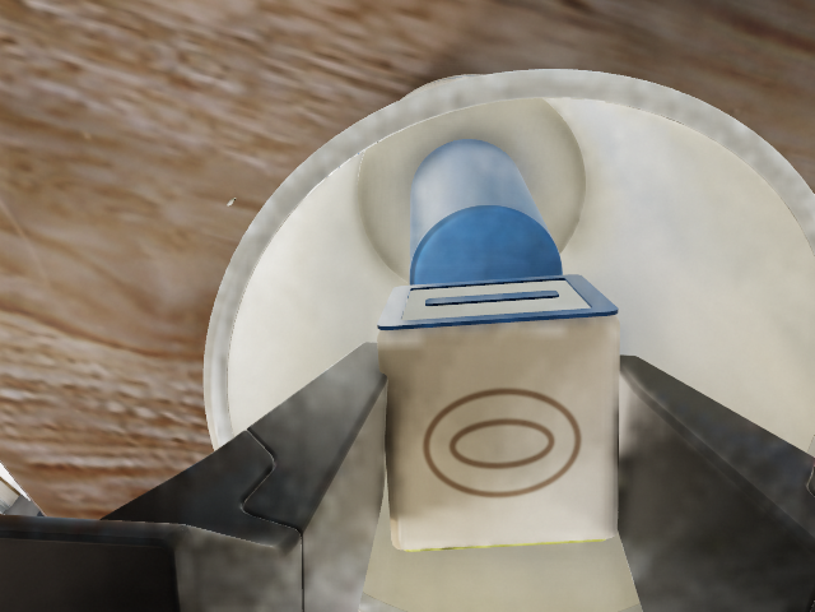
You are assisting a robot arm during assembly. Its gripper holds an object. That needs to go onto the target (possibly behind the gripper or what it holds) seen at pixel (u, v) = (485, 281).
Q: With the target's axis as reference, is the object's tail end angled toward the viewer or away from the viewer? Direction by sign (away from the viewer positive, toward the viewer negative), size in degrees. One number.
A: -10
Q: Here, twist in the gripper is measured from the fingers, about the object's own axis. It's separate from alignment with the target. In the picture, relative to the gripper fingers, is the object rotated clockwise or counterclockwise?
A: It's rotated counterclockwise.
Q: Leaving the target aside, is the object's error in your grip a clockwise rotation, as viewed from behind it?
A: No
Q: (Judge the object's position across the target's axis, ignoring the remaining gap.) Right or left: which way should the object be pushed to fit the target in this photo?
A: It should be pushed to the right.
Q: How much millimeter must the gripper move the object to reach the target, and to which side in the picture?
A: 2.7 mm to the right
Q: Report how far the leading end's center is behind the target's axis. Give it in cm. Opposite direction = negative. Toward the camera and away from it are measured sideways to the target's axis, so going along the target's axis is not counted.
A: 0.39
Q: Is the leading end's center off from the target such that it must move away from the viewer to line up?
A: No
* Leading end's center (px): (489, 372)
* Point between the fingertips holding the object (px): (481, 383)
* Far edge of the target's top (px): (500, 349)
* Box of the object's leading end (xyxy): [392, 273, 581, 465]
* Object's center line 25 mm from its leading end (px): (505, 436)
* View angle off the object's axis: 20°
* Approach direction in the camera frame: [0.01, -0.40, 0.92]
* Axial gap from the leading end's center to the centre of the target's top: 2.80 cm
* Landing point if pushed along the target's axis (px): (476, 303)
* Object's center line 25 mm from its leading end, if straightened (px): (507, 465)
